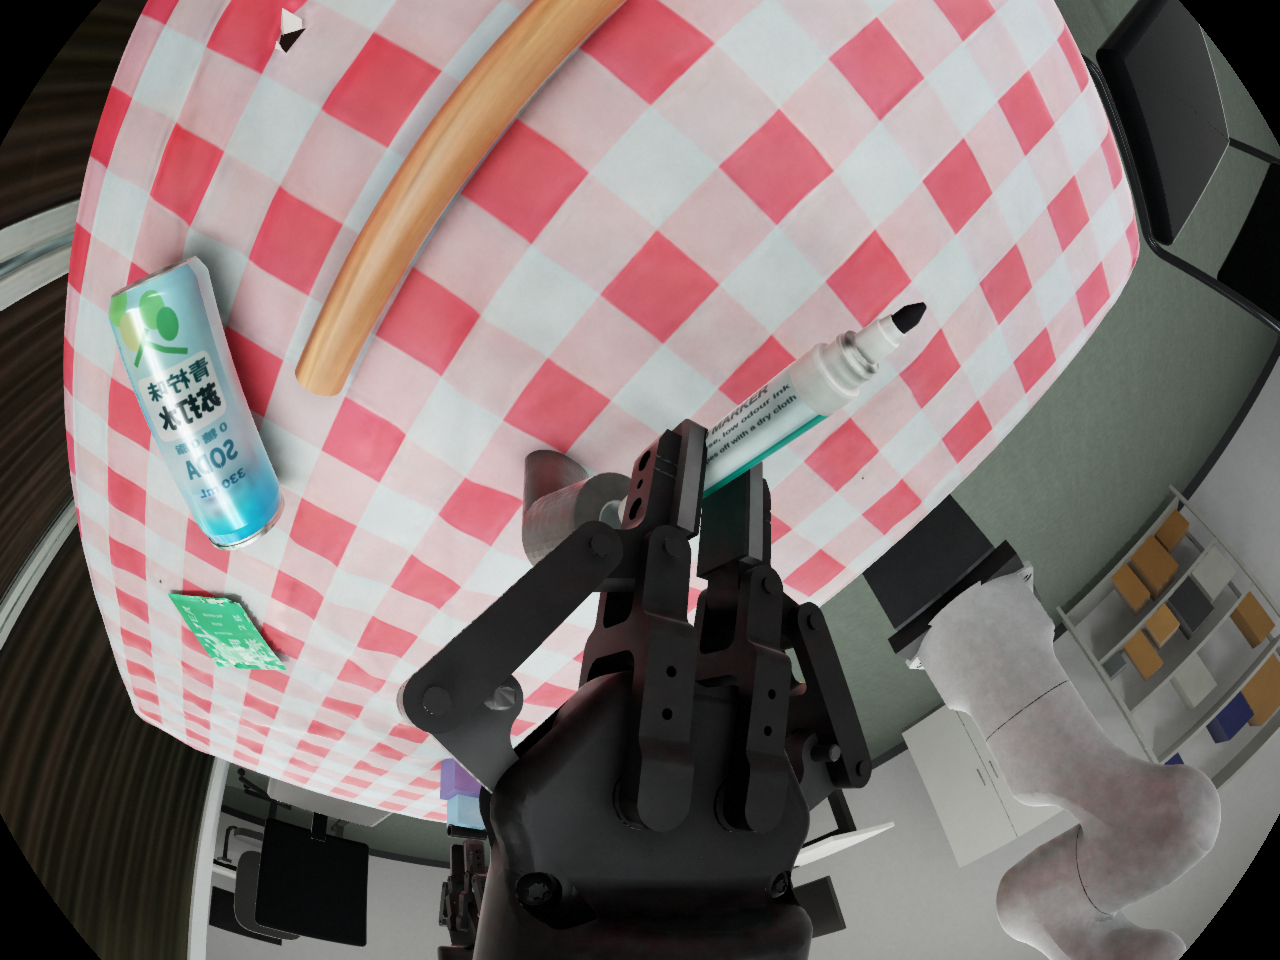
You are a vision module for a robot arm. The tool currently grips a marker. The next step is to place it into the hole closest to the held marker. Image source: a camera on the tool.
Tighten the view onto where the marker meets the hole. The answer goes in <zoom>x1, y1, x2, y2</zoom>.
<zoom>550, 370, 790, 610</zoom>
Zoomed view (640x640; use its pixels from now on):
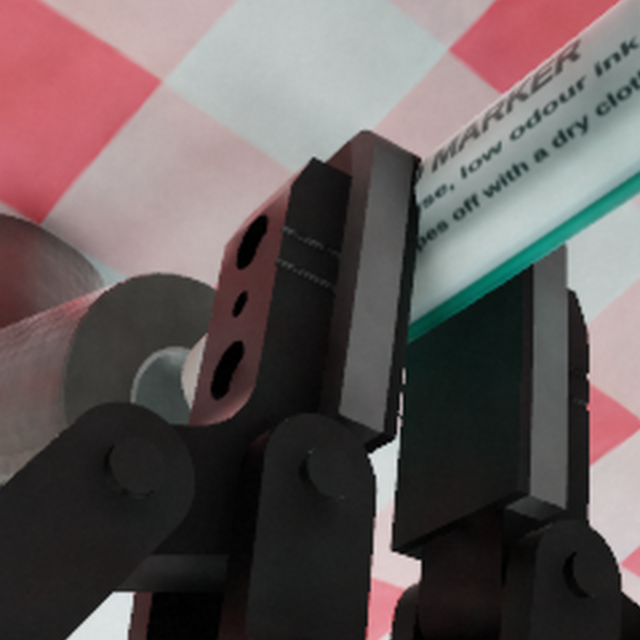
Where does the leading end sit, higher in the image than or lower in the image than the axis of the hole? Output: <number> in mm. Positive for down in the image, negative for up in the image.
-1.0
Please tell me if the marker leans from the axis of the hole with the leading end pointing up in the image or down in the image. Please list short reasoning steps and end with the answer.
Leading end at (226, 390)
50 mm back along its center line: (442, 235)
If it were straight, that would be at (497, 320)
The difference has a component of 94.9 px up in the image
At about 8.82 px/mm, that's 94.9 / 8.82 = 10.8 mm
Its rear end leans asin(10.8 / 50) = 12° that way, so its leading end points down in the image
Answer: Down
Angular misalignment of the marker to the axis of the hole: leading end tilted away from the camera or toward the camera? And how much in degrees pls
Away, 5 degrees
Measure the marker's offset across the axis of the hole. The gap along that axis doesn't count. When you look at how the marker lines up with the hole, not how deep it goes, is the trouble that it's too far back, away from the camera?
No
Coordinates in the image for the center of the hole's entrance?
(182, 408)
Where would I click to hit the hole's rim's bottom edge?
(196, 463)
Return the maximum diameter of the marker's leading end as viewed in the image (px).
109 px
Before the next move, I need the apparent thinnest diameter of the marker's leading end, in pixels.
87 px
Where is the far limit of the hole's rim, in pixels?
(225, 397)
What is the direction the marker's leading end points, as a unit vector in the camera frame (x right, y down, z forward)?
[-0.49, 0.40, 0.77]
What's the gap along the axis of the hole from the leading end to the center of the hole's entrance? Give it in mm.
16.7 mm
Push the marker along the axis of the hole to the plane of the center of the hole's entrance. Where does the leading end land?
(159, 407)
